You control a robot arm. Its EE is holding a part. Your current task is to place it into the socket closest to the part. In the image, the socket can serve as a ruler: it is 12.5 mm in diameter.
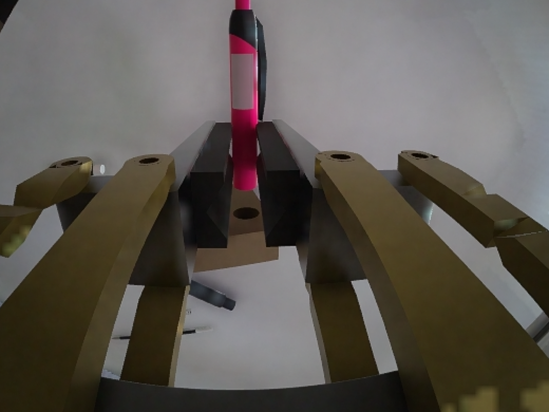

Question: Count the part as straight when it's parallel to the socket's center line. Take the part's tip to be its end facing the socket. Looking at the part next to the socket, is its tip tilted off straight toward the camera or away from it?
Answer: Its tip is tilted off away from the camera.

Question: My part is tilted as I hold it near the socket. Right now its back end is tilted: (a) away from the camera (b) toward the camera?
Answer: b
